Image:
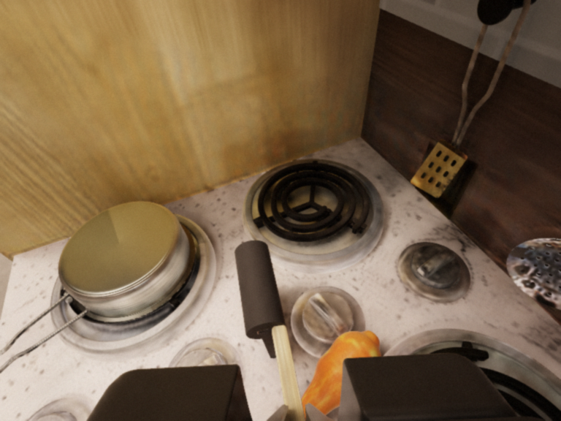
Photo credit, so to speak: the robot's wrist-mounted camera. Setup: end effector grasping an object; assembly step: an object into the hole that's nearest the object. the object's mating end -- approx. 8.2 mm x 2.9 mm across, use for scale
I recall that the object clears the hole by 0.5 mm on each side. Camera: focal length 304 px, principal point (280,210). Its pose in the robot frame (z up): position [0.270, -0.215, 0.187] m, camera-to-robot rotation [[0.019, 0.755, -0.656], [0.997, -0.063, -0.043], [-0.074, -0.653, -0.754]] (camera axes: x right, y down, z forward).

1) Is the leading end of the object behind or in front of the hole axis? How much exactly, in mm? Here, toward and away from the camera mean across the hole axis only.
3.7 mm in front
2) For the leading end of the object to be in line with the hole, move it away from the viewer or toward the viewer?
away
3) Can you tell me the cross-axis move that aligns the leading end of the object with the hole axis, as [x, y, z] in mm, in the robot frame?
[1.4, -7.1, -3.5]
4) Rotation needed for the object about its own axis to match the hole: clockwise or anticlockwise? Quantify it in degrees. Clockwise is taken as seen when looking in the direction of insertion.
Hard to tell from this view: probably between 4° clockwise and 27° anticlockwise. I'd look again from closer, or from another side.
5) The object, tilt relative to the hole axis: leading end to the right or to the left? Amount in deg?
1° right
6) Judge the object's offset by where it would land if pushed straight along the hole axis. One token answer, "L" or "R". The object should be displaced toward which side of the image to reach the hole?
L
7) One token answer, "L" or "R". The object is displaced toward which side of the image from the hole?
R
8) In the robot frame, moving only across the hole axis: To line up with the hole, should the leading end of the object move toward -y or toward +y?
-y
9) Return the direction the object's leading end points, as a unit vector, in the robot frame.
[-0.98, -0.18, 0.00]
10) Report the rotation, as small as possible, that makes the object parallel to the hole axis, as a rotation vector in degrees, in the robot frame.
[0, 0, 1]
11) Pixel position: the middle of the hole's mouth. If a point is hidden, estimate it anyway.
(266,330)
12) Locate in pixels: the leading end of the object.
(278,326)
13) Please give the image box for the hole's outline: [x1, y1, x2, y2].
[257, 327, 274, 334]
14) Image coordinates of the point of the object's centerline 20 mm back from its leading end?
(286,365)
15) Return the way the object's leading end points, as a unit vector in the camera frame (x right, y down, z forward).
[-0.20, -0.74, 0.65]
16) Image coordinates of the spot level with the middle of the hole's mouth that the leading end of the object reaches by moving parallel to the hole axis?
(278,325)
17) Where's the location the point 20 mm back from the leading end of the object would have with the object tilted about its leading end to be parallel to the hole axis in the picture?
(286,365)
